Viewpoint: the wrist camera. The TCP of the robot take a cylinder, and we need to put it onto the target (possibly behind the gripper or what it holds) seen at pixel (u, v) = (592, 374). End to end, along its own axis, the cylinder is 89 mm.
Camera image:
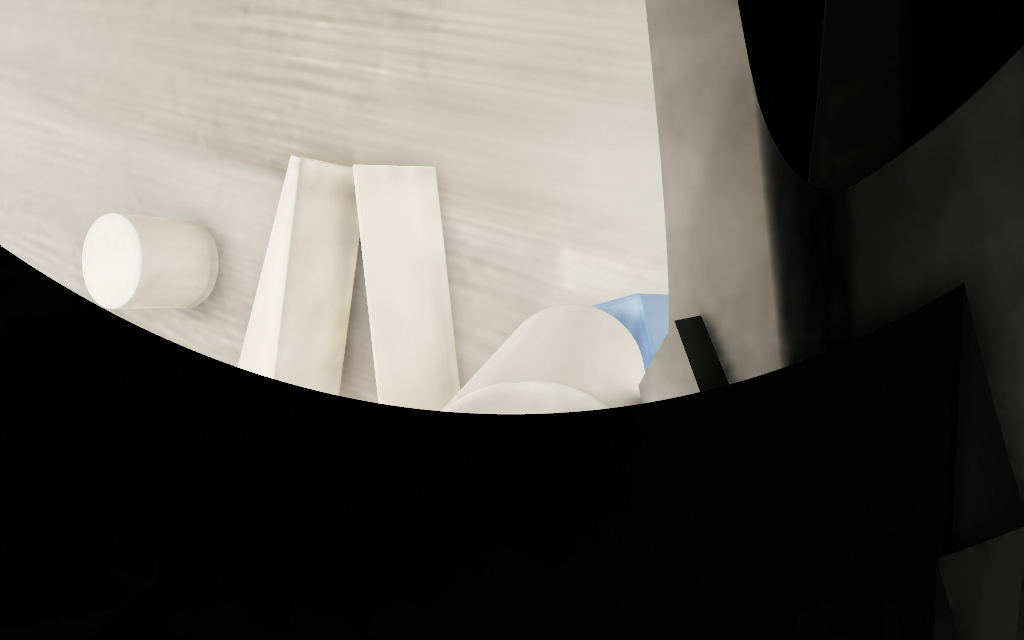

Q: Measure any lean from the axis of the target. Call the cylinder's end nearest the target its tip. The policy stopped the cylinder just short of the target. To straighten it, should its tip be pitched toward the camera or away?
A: Its tip should be pitched toward the camera.
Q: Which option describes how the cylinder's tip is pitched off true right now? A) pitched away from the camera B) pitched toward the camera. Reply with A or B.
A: A
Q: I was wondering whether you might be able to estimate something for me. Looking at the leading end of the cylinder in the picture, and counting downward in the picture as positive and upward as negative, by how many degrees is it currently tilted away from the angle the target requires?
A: -9°
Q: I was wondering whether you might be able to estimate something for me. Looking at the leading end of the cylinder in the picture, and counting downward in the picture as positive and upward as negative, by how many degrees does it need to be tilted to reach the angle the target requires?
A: +9°
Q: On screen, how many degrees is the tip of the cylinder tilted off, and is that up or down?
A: 9°, up
